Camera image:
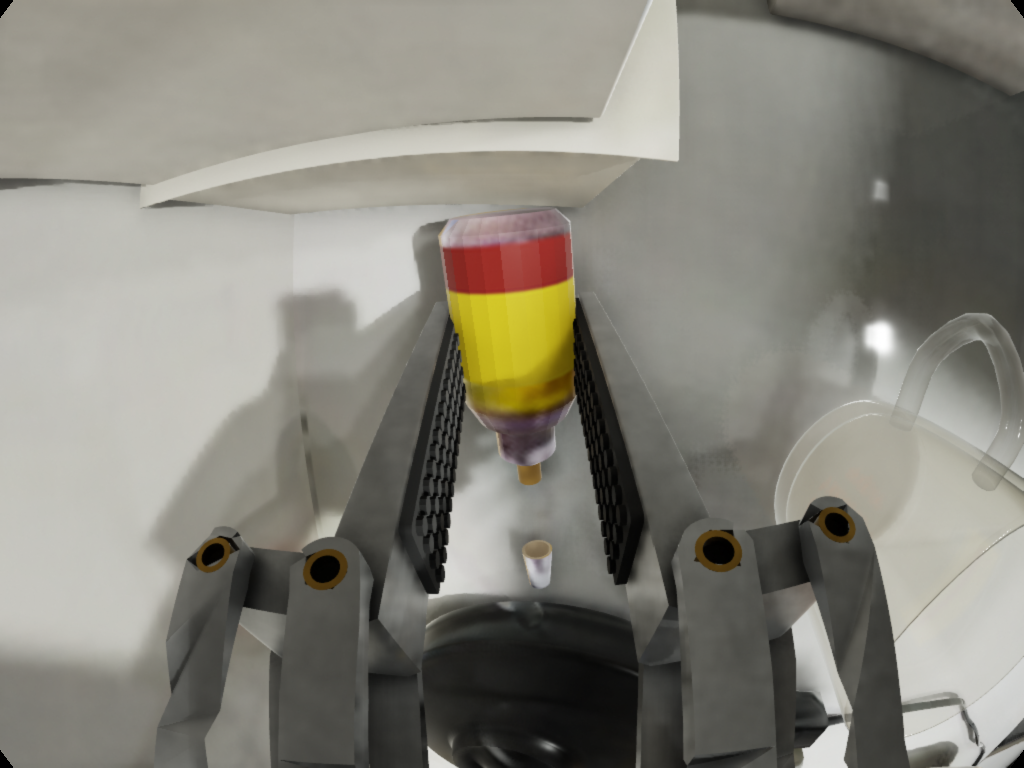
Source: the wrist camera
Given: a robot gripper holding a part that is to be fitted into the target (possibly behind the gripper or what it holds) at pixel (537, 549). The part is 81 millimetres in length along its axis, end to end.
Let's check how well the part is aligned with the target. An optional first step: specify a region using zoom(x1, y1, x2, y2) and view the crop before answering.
zoom(430, 360, 690, 620)
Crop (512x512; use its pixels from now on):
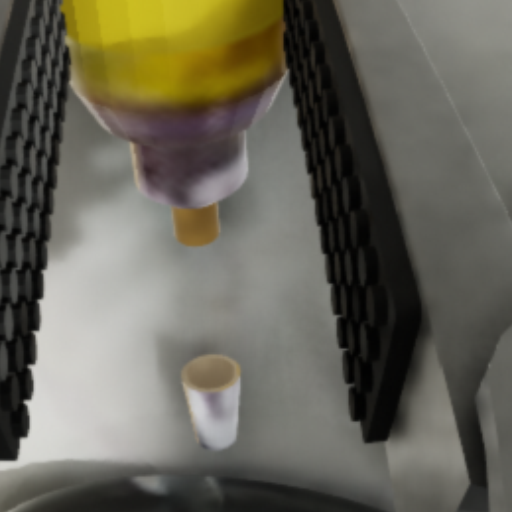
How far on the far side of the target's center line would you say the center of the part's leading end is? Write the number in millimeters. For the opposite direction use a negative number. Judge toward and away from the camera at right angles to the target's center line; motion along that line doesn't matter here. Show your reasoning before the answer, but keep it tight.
Leading end at (197, 232), target at (210, 373)
Gap along the axis ≈ 30.0 mm
Pushed straight in, it lands at (209, 372)
Its miss has a component of 0.6 px further from the camera
Scale that way ≈ 3.52 px/mm
Offset = 0.6 / 3.52 = 0.2 mm
So: +0.2
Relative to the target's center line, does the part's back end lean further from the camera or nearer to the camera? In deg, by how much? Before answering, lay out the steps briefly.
Leading end at (197, 232)
30 mm back along its center line: (180, 68)
If it were straight, that would be at (181, 57)
The difference has a component of 8.9 px nearer to the camera
At about 2.27 px/mm, that's 8.9 / 2.27 = 3.9 mm
Its back end leans asin(3.9 / 30) = 7° that way, so its leading end points further from the camera
So: 7° nearer
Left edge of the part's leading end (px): (174, 234)
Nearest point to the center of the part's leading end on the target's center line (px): (198, 232)
